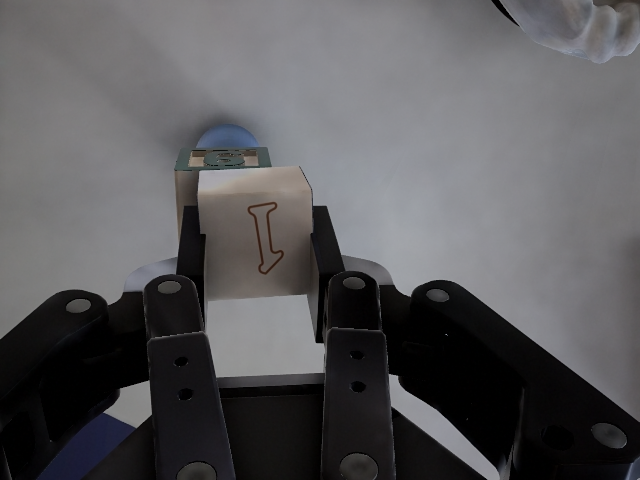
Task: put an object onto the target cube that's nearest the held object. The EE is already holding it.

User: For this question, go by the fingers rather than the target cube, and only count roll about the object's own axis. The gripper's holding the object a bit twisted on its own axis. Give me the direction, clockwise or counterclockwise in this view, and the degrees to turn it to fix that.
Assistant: Clockwise, 3°
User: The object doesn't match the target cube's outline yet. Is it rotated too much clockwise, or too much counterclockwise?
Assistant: It's rotated too much counterclockwise.
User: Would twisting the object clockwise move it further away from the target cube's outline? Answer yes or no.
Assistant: No
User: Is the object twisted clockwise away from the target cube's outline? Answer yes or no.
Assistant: No
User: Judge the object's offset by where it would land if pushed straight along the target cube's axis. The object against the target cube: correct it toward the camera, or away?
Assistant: away
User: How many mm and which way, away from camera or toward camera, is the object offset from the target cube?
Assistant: 1.0 mm toward the camera.
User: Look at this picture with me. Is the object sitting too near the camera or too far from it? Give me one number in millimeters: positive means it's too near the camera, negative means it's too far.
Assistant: +1.0 mm
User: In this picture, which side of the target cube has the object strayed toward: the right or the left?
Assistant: It has strayed toward the right.
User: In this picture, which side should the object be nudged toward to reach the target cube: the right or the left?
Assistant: It should be nudged toward the left.
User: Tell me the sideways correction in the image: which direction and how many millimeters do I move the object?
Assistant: Left, 8.5 mm
